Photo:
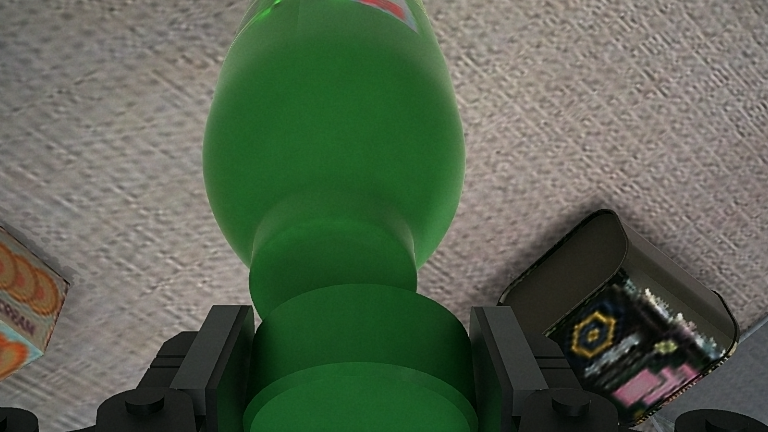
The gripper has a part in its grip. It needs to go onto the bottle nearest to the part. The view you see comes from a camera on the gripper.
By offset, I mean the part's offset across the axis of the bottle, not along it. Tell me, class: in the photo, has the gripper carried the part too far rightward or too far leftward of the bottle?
It has carried it too far rightward.
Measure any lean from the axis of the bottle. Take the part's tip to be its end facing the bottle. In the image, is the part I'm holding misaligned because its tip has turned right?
Yes
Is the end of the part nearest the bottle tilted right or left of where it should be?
right
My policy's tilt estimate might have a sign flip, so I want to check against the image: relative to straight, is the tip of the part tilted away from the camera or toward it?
The tip is tilted toward the camera.
